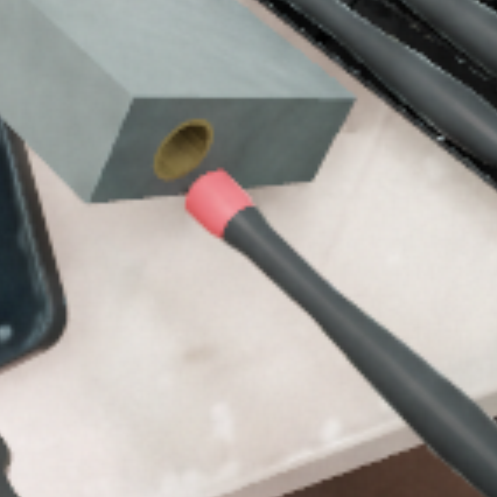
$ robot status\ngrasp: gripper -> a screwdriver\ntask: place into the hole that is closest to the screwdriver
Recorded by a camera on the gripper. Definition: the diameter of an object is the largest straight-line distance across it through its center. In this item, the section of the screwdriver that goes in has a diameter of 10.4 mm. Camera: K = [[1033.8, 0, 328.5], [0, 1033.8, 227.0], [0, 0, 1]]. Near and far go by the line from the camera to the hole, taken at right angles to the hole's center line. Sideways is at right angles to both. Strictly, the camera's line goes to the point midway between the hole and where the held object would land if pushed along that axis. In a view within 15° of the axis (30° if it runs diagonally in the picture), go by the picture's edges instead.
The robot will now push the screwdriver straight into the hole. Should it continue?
Not yet. Shift the screwdriver 2.9 mm up in the image and 8.8 mm closer to the camera. Then push it straight in.
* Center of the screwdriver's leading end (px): (203, 190)
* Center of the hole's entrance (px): (183, 150)
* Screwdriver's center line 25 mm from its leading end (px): (290, 272)
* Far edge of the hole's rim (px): (196, 162)
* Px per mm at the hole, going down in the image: 5.5
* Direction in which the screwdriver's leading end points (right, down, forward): [-0.67, -0.60, 0.43]
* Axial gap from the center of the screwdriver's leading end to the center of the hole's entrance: 3.5 mm
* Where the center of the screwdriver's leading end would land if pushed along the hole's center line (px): (192, 179)
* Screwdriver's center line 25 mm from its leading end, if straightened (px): (290, 272)
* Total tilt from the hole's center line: 0°
